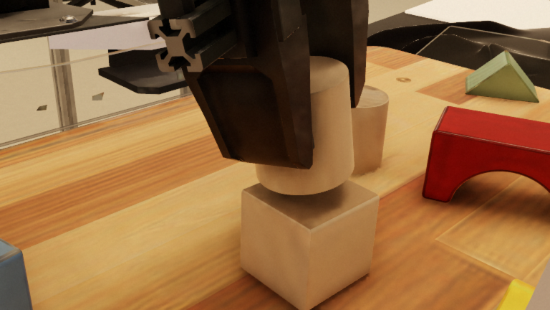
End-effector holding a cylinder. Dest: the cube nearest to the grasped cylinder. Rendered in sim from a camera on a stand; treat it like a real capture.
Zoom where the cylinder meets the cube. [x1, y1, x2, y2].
[190, 50, 450, 310]
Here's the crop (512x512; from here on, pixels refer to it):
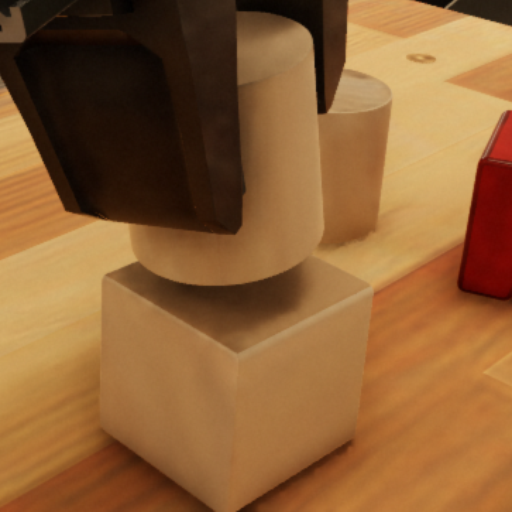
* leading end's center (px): (226, 233)
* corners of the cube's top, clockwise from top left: (98, 272), (237, 215), (377, 283), (238, 355)
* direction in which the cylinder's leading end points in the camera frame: [0.12, 0.87, 0.49]
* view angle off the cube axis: 60.6 degrees
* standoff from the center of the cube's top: 6.5 mm
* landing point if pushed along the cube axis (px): (224, 271)

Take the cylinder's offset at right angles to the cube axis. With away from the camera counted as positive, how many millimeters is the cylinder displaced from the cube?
1.8 mm

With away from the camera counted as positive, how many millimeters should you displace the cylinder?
-1.8 mm

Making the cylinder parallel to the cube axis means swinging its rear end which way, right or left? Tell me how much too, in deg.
right, 8.1 degrees

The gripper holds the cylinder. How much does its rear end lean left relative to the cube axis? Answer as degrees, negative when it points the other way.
+8.1

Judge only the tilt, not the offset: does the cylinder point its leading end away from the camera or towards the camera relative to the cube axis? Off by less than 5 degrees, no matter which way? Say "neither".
neither

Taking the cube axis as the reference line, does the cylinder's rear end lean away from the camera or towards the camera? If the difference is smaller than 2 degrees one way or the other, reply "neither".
towards
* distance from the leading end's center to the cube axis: 2.7 mm
